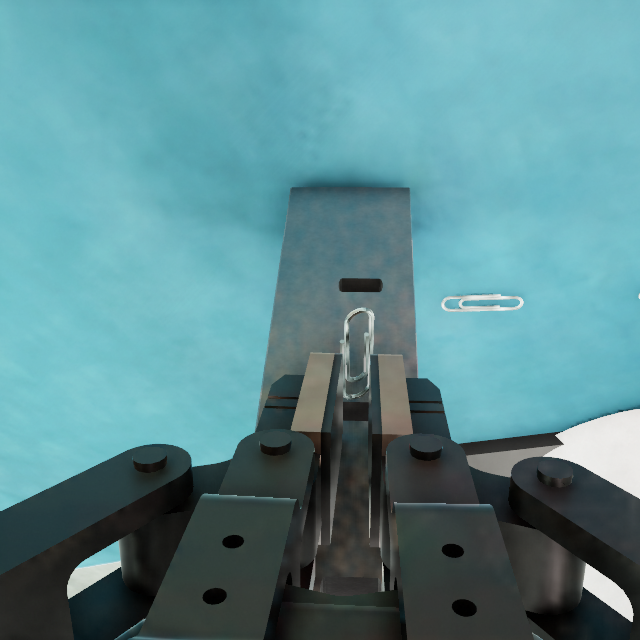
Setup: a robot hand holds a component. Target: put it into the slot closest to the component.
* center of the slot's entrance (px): (356, 411)
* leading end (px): (356, 397)
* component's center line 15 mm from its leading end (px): (356, 353)
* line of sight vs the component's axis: 38°
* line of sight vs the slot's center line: 37°
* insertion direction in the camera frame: [0.04, 0.70, 0.71]
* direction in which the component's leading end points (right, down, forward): [0.03, 0.70, 0.72]
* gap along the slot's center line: 2.2 mm
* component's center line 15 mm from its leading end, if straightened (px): (356, 353)
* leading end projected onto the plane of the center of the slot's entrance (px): (356, 403)
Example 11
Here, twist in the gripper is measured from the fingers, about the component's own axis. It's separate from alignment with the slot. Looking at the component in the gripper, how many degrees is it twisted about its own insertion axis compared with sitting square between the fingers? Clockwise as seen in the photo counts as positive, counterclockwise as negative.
-23°
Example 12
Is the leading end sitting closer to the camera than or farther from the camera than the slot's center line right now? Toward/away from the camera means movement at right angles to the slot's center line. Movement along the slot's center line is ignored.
farther
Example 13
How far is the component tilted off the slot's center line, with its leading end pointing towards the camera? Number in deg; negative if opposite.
0
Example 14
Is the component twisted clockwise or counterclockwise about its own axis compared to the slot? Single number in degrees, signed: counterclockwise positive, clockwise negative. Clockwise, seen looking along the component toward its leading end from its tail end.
+23
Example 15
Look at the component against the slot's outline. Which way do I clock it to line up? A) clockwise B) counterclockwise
A
